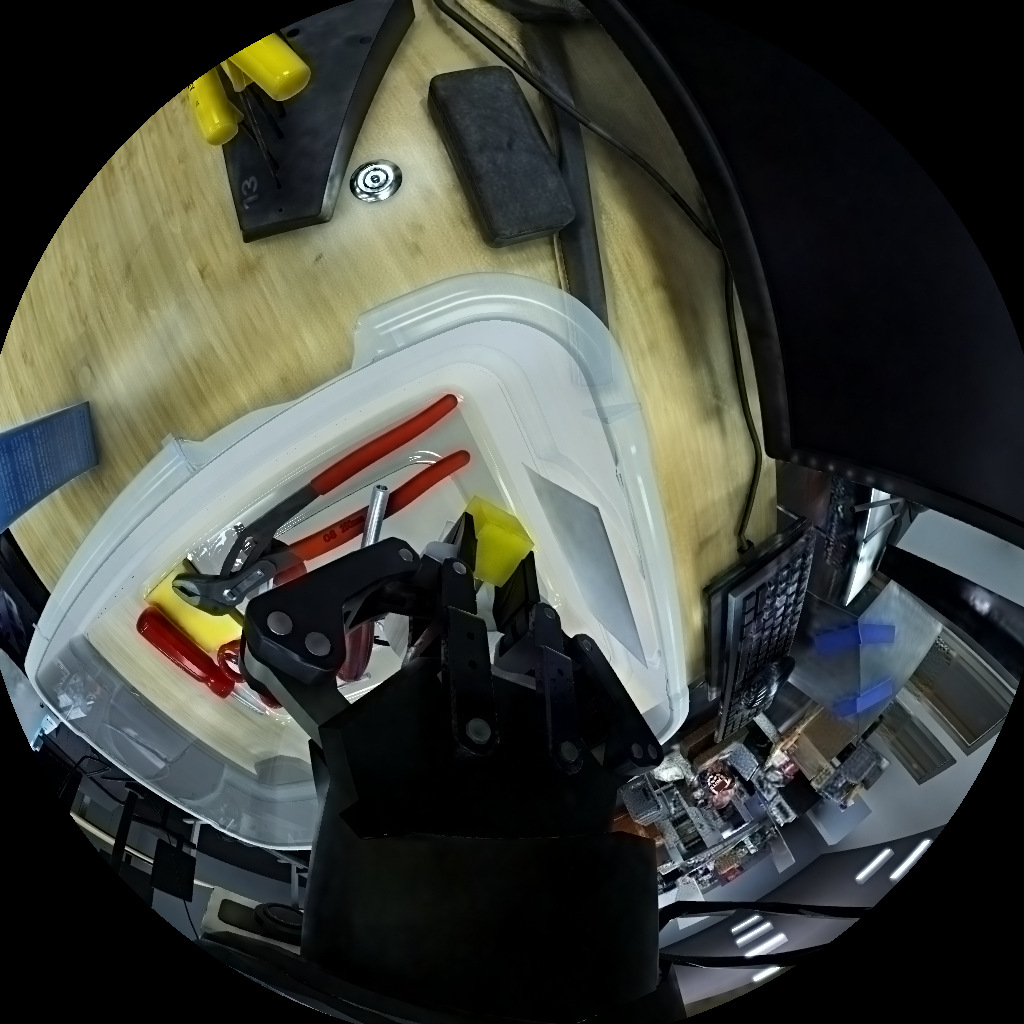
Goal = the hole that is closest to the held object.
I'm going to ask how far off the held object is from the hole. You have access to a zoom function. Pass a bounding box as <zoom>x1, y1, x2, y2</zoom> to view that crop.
<zoom>380, 480, 560, 660</zoom>
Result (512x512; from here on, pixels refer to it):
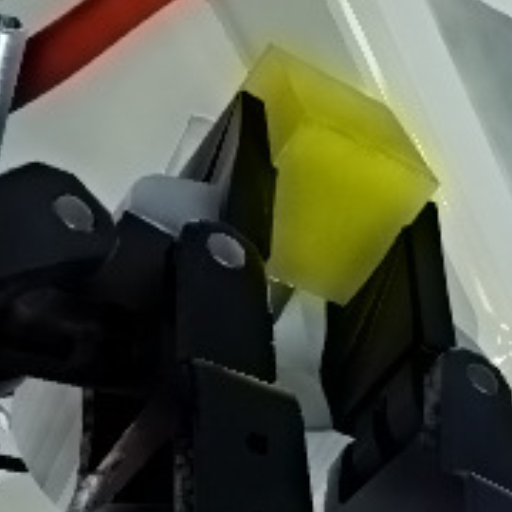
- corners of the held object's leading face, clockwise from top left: (187, 164), (308, 220), (347, 309), (211, 253)
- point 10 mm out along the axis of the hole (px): (263, 262)
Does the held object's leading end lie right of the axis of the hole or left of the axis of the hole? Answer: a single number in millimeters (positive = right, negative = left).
-2.0
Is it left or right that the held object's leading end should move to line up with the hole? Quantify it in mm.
right, 2.0 mm
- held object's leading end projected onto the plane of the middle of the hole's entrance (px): (217, 320)
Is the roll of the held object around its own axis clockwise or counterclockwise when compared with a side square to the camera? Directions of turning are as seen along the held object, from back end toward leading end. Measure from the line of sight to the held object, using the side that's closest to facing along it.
counterclockwise
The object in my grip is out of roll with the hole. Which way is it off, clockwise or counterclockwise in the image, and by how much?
Counterclockwise, by 7°.
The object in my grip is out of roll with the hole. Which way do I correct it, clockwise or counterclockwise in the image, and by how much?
Clockwise, by 7°.
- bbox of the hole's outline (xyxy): [167, 242, 316, 376]
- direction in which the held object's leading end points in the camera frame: [-0.57, 0.79, 0.22]
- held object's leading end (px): (264, 235)
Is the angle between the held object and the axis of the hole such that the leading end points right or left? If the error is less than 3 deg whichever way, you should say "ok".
left
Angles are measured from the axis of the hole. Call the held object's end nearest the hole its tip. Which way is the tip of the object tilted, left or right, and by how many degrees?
Left, 6 degrees
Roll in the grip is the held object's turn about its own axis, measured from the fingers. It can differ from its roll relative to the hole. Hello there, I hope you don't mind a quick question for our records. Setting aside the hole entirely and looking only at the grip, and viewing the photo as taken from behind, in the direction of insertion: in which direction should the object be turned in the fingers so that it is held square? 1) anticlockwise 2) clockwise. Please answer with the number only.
2
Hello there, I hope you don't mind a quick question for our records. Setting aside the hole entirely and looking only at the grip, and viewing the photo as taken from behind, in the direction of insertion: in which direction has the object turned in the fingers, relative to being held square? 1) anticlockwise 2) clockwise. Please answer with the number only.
1
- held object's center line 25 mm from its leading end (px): (352, 111)
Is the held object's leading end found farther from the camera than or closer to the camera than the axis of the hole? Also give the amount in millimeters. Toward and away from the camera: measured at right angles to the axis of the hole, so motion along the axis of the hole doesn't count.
closer, 7.3 mm
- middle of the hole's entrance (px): (238, 307)
